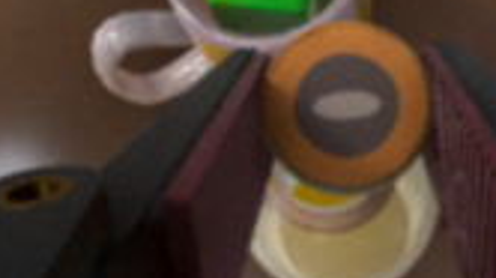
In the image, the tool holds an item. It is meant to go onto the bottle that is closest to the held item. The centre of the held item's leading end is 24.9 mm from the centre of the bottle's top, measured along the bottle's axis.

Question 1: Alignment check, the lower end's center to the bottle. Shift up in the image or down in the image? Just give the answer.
Down

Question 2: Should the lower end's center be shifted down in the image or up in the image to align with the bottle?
Down

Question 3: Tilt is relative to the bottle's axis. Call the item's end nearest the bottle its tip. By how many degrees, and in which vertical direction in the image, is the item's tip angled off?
7° up

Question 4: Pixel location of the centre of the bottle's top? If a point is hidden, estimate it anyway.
[328, 160]

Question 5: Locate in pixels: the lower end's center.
[347, 117]

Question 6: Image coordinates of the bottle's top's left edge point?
[260, 160]

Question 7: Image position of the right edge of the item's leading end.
[427, 117]

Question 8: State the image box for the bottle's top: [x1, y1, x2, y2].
[261, 95, 396, 228]

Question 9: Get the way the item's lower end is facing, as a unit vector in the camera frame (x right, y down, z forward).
[0.01, 0.06, 1.00]

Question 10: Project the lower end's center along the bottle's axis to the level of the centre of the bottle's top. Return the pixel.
[349, 147]
